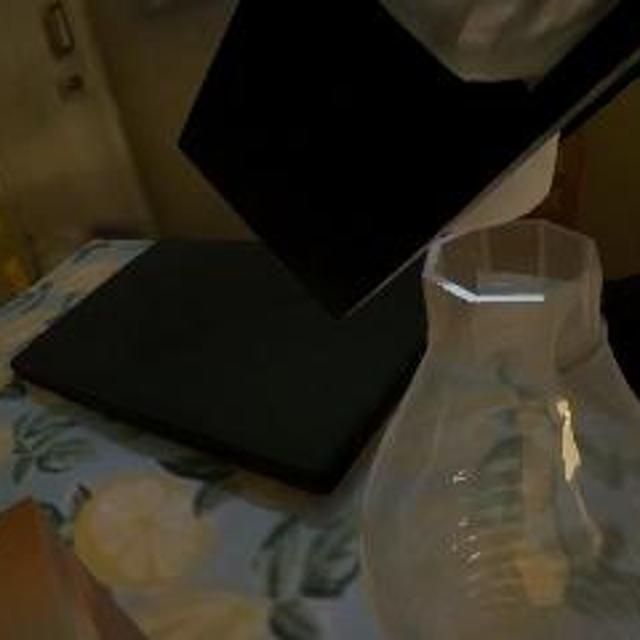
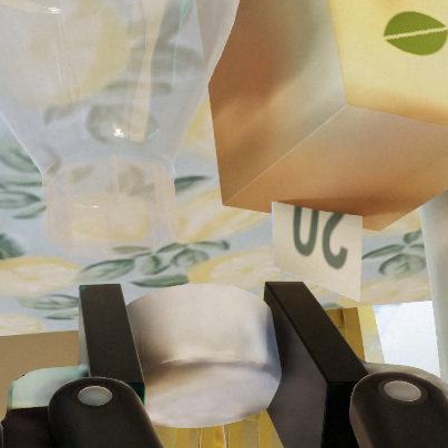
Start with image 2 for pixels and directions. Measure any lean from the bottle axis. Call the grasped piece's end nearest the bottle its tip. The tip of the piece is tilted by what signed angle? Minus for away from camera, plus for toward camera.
-10°
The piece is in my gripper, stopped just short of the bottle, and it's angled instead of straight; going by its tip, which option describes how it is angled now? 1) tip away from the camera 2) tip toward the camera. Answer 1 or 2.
1
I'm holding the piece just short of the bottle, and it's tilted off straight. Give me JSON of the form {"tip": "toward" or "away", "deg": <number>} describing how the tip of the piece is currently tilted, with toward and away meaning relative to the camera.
{"tip": "away", "deg": 10}
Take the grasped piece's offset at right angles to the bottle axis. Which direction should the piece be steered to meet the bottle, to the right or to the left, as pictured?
It should be steered to the left.
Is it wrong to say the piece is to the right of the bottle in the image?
No
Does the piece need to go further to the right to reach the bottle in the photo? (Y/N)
N
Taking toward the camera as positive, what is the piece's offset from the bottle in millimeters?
-6.8 mm
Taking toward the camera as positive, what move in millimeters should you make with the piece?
6.8 mm
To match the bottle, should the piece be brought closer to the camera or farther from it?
Closer
